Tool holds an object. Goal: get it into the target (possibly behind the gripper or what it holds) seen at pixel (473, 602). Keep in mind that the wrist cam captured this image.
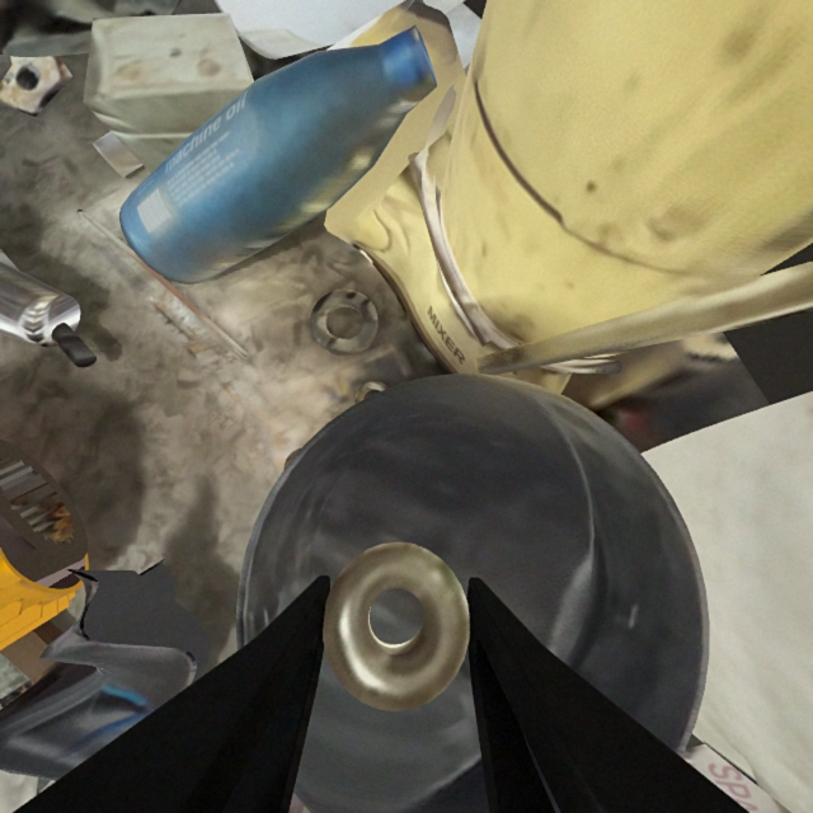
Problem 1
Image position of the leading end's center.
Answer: (396, 613)
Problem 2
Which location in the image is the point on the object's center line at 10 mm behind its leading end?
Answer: (396, 621)
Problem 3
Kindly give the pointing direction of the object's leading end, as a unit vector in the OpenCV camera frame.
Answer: [-0.02, 0.33, 0.94]
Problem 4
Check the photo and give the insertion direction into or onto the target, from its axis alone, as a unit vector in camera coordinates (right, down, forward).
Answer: [-0.01, 0.16, 0.99]
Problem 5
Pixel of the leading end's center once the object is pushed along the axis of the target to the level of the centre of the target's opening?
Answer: (397, 598)
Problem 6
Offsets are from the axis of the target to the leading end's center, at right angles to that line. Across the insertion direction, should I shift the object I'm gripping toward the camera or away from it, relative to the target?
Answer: I should shift it away from the camera.
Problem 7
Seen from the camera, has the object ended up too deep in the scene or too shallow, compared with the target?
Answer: Too shallow
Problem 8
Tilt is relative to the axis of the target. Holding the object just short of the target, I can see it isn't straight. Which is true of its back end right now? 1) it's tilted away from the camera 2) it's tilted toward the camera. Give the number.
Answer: 2
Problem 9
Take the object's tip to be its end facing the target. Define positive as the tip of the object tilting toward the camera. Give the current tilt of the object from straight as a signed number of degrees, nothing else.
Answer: -10
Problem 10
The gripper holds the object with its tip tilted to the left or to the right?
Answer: The tip is tilted to the left.
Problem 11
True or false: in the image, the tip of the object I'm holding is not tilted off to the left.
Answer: False
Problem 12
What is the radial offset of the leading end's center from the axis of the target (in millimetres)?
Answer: 25.4
